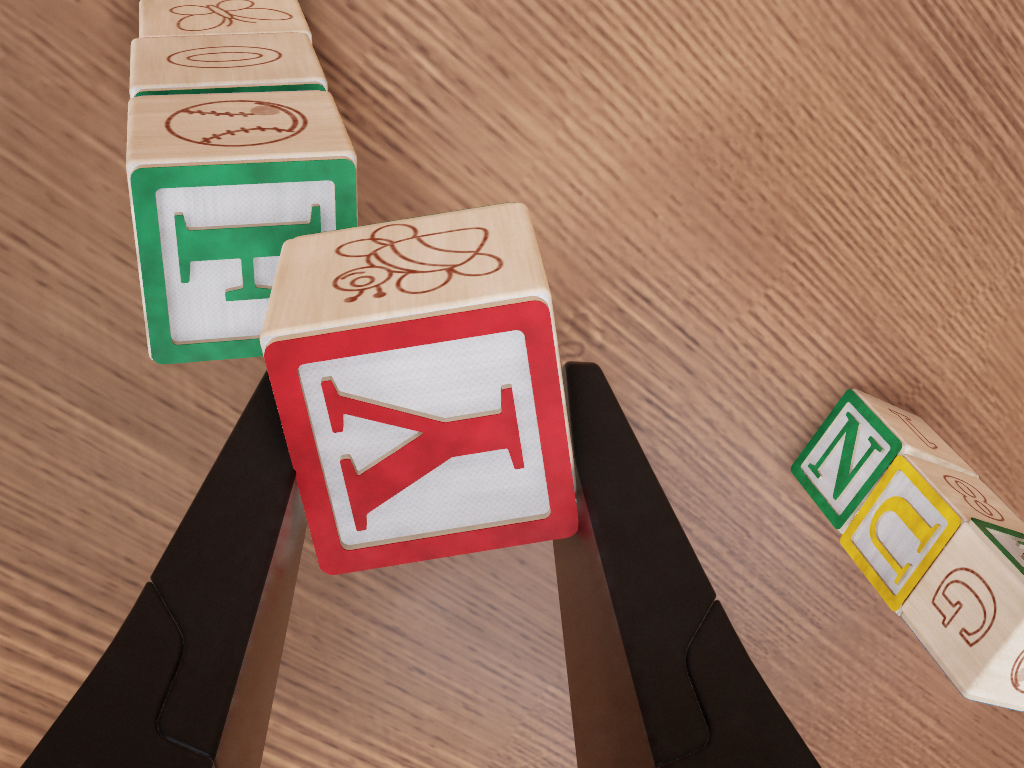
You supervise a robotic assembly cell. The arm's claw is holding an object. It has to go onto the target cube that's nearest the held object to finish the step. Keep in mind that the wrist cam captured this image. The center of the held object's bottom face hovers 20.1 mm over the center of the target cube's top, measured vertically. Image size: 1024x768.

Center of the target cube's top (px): [251, 264]
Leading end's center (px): [424, 325]
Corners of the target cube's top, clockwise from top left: [127, 168], [356, 157], [360, 348], [151, 366]
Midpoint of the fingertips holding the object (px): [423, 375]
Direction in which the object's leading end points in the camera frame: [-0.08, -0.46, 0.88]
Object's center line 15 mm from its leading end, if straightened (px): [450, 386]
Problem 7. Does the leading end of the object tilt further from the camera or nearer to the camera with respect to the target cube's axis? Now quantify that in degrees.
6° further
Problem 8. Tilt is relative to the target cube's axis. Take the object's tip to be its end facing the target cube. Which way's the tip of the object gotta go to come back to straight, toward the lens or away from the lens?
Toward
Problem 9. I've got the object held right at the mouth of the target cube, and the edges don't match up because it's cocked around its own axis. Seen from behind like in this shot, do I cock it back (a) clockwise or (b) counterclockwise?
a
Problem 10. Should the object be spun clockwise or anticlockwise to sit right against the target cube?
clockwise
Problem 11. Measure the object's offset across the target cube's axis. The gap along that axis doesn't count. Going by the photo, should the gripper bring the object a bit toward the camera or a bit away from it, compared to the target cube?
A bit toward the camera, 5.0 mm.
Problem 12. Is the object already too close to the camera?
No
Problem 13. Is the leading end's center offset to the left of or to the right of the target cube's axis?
Right
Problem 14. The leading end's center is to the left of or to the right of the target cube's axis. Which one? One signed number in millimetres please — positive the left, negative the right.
-19.2
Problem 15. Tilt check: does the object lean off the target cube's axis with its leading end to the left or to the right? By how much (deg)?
9° right
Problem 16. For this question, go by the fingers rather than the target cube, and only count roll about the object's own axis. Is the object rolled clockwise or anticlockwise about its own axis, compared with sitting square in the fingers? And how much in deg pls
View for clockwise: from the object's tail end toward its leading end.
13° anticlockwise
